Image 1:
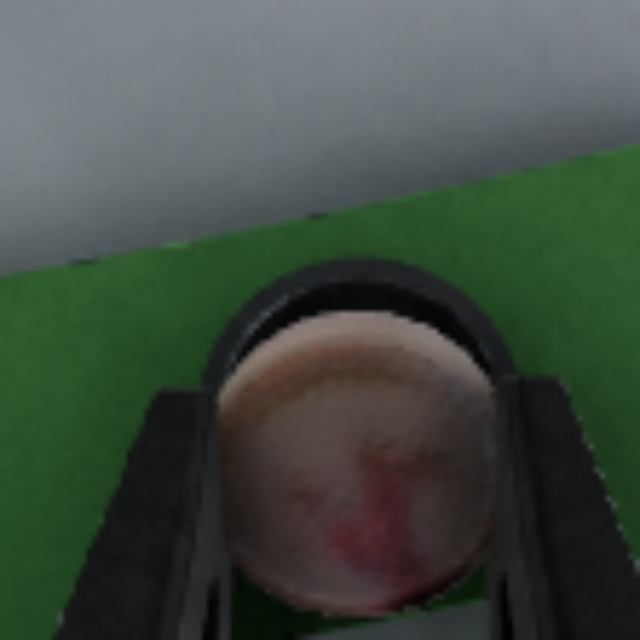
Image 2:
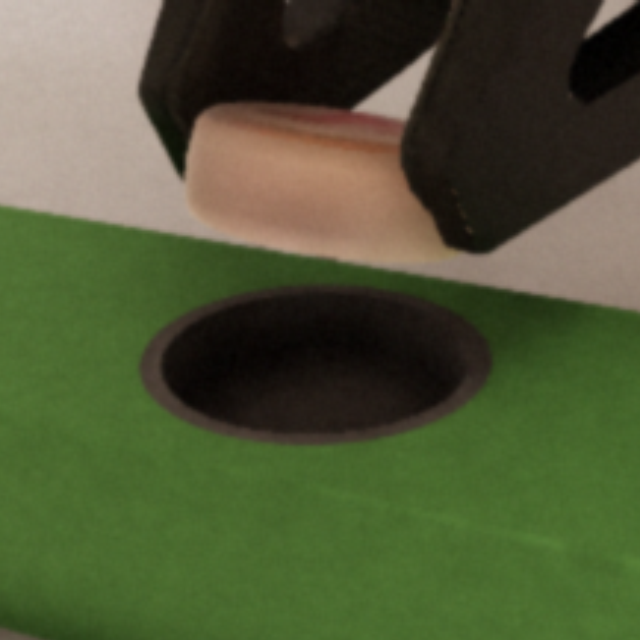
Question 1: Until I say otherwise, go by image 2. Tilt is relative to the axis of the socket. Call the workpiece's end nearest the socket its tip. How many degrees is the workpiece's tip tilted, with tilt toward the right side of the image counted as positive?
-10°
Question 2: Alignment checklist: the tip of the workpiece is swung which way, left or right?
left
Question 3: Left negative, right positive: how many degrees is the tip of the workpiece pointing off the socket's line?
-10°
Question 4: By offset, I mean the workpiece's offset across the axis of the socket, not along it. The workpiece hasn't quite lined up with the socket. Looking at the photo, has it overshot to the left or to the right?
It has overshot to the right.
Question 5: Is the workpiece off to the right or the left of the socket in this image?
The right
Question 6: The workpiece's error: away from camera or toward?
Away from the camera.
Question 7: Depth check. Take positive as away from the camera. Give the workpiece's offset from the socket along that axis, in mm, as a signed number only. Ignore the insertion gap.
+1
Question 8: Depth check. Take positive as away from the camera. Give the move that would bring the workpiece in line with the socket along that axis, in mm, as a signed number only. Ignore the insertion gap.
-1
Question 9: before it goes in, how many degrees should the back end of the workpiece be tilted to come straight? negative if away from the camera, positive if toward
+14°
